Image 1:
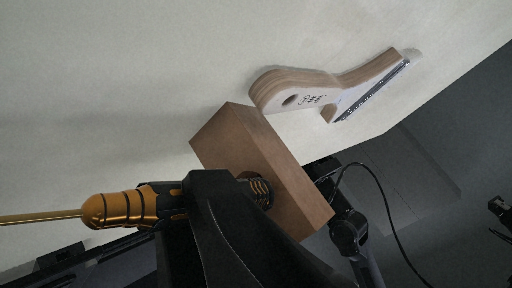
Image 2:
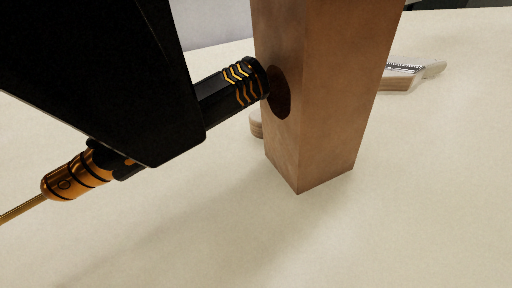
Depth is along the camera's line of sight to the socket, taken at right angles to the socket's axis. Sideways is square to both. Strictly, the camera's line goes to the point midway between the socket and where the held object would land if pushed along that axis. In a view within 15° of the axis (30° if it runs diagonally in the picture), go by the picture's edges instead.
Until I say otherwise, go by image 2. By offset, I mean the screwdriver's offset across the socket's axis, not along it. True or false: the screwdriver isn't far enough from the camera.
False
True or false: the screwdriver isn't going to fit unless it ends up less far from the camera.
True
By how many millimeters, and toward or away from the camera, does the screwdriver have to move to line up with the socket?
4.6 mm toward the camera.
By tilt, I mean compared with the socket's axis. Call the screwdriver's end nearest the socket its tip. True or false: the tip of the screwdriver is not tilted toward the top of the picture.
False
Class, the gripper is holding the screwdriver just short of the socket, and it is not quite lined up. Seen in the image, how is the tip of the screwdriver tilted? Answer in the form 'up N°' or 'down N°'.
up 13.4°
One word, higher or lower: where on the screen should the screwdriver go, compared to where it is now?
lower
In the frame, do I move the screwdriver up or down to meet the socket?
down
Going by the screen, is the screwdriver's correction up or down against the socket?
The correction is down on the screen.
